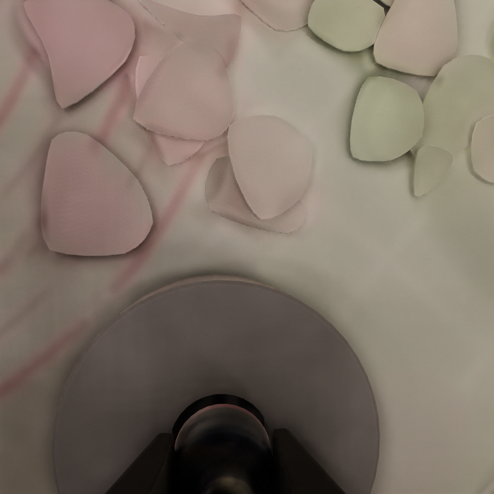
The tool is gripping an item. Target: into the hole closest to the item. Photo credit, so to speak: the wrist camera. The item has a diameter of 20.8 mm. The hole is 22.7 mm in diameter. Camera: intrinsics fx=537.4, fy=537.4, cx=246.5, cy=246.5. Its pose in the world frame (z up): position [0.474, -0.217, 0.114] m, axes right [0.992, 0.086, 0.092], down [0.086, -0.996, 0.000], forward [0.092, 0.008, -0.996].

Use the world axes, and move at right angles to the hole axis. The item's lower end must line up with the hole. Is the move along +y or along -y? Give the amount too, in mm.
+y, 0.2 mm

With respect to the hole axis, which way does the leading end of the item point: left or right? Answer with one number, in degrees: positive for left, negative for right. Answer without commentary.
-1

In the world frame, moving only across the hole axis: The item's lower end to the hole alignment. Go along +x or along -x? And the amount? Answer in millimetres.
-x, 0.3 mm

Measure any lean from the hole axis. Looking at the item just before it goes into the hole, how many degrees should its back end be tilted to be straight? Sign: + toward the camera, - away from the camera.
-5°

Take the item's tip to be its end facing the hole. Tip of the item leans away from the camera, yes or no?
Yes

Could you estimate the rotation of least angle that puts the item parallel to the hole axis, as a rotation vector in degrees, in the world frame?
[4, 2, 0]

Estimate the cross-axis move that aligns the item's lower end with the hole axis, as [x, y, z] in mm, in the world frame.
[-0.3, 0.2, 0.0]

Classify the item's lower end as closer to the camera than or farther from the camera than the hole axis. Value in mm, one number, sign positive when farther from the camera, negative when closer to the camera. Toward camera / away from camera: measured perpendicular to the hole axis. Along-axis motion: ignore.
0.3

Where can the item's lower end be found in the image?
(222, 452)

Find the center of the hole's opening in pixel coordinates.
(220, 444)

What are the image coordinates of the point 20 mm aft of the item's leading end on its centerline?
(225, 485)

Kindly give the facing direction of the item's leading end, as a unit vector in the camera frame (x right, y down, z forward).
[-0.07, 0.08, 0.99]

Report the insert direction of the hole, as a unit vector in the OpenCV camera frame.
[-0.09, 0.00, 1.00]

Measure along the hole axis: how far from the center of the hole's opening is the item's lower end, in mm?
3.6 mm

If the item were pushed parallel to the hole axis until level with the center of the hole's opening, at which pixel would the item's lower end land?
(221, 446)
